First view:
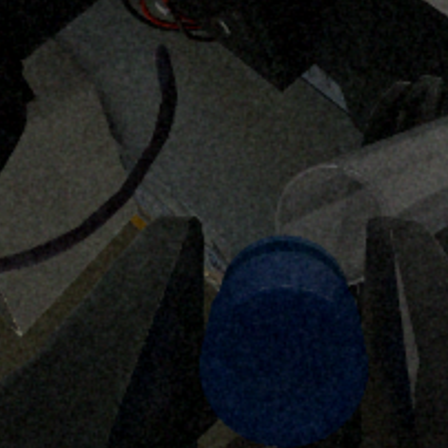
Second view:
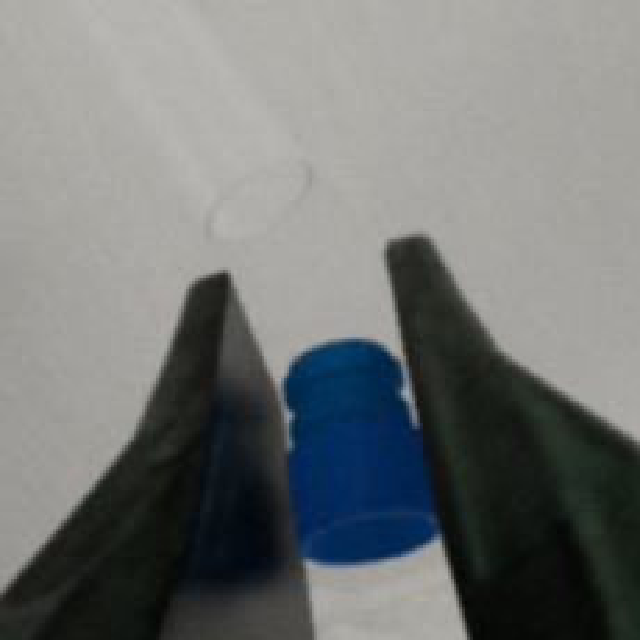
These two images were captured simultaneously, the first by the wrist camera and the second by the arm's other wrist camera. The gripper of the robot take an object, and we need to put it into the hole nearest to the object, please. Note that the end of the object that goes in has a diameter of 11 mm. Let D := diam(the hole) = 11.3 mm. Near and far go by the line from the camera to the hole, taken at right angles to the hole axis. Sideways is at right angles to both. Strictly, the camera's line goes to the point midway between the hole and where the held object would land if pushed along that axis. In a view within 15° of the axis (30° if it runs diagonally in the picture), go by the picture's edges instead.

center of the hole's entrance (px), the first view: (332, 224)
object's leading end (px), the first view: (284, 290)
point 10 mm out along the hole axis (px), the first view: (295, 243)
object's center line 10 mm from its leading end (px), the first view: (284, 335)
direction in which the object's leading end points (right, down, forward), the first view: [0.02, -0.16, 0.99]
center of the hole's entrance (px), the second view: (261, 202)
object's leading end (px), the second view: (339, 363)
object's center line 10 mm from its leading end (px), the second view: (358, 465)
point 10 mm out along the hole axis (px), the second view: (314, 280)
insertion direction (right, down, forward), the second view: [-0.53, -0.75, 0.40]
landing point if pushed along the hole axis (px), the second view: (234, 208)
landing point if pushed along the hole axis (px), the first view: (355, 249)

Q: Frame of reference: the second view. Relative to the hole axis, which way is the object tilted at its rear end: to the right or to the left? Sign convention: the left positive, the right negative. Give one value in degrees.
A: +21

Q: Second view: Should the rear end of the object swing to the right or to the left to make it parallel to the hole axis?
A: right

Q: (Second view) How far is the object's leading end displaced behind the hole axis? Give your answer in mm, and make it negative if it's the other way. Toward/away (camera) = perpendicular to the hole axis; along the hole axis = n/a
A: -2

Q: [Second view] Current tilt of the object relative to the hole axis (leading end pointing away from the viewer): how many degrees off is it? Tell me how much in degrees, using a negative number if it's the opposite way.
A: +8

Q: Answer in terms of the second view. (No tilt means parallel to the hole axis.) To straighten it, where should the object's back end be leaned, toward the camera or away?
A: It should be leaned away from the camera.

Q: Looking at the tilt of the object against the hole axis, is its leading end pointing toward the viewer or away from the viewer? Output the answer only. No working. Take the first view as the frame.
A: away

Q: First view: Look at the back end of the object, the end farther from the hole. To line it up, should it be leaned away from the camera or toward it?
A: Away
